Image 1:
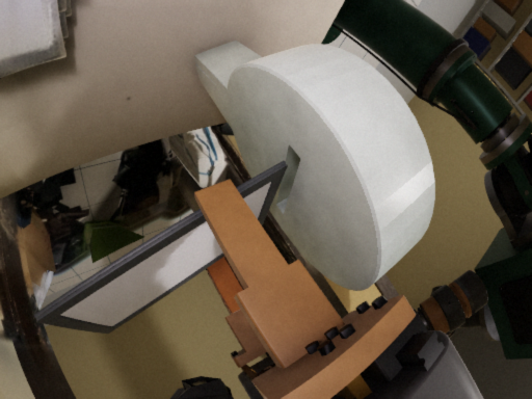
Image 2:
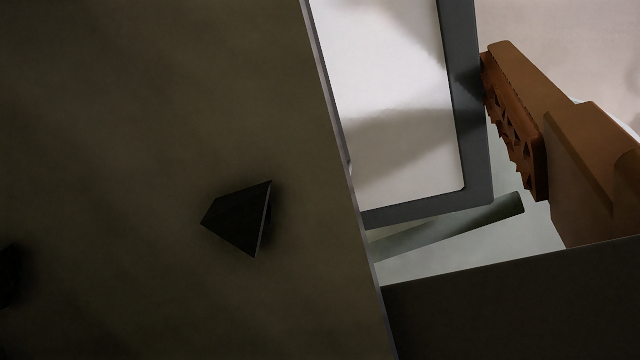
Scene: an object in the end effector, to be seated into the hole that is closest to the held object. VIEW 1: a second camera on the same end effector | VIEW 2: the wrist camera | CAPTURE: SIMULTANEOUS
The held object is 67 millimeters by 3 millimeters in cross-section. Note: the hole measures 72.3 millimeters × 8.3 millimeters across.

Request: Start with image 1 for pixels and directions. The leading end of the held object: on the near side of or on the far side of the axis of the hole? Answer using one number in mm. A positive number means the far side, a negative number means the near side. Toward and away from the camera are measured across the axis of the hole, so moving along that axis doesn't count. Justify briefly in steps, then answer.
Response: Image 1: leading end at x=269, y=202, hole at x=285, y=187
Image 2: leading end at x=361, y=227, hole at x=388, y=246
Let g be the gap along the axis, d the offset away from image 1's camera, and s the offset downward in image 1
s ≈ 2.7 mm
In image 1 it looks 11.3 mm out along the axis: 0.95 g + 0.31 d = 11.3
In image 2 it looks -2.9 mm across the axis (right is positive): -0.77 d - 0.64 s = -2.9
Solving: g = 11.4 mm, d = 1.5 mm
=> 1.5
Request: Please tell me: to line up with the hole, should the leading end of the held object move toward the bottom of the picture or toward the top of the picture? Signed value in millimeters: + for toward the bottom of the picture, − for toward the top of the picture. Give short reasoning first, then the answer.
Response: Leading end at x=269, y=202, hole at x=285, y=187
Gap along the axis ≈ 11.4 mm
Pushed straight in, it lands at x=287, y=192
Its miss has a component of 5.0 px toward the bottom of the picture
Scale that way ≈ 1.86 px/mm
Offset = 5.0 / 1.86 = 2.7 mm
=> -2.7
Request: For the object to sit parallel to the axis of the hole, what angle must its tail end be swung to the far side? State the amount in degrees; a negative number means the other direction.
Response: 16
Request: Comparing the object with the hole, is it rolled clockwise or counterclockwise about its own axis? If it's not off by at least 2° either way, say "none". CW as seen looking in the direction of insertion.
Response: counterclockwise
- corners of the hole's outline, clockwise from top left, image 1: x=288, y=144, x=300, y=159, x=283, y=214, x=276, y=204
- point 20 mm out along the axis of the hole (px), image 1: x=253, y=206
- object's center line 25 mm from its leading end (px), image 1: x=232, y=227
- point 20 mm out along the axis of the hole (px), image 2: x=353, y=196
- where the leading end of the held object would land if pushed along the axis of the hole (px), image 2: x=381, y=255
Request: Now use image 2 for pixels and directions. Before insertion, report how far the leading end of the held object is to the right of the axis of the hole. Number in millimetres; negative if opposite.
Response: -2.9
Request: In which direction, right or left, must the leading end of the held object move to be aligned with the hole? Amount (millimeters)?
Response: 2.9 mm right
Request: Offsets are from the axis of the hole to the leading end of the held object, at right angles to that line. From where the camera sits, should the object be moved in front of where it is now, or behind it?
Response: behind
